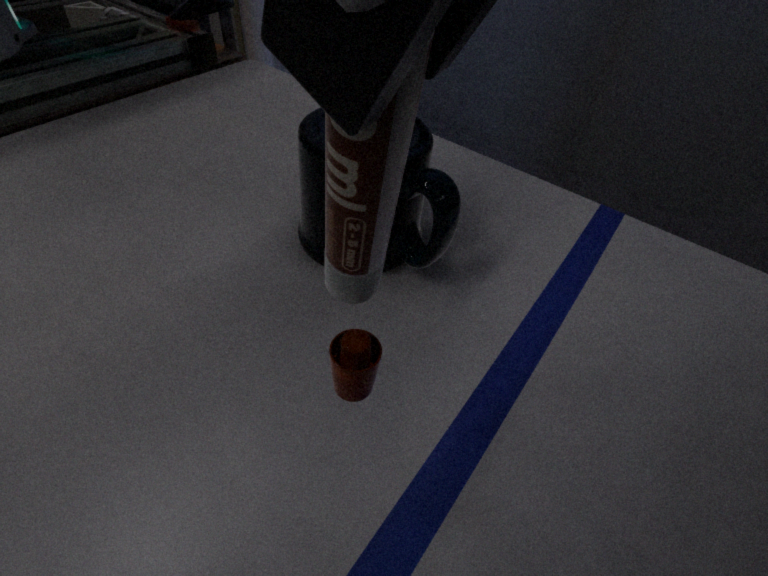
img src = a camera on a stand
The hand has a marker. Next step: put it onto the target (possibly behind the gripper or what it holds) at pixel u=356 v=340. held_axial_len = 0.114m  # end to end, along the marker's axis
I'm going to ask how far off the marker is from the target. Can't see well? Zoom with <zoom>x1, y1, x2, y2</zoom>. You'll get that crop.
<zoom>230, 200, 460, 430</zoom>
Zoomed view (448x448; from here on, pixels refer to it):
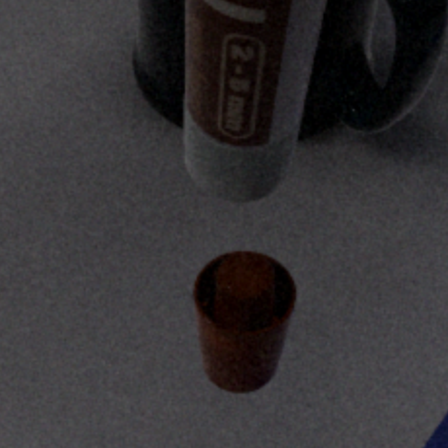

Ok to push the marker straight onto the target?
No. Tilt the marker's tail end 2.0° left and 14.1° farther from the camera, pivoting on its leading end. Shift the marker 2.4 mm right and 9.5 mm closer to the camera. Then guide it straight on.
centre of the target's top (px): (246, 272)
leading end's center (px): (238, 155)
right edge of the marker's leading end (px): (291, 159)
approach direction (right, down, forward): [-0.08, 0.68, 0.72]
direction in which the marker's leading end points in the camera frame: [-0.12, 0.48, 0.87]
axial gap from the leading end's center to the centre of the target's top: 19.0 mm
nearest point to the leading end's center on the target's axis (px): (251, 200)
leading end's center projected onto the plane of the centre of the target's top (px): (235, 229)
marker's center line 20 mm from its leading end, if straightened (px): (243, 60)
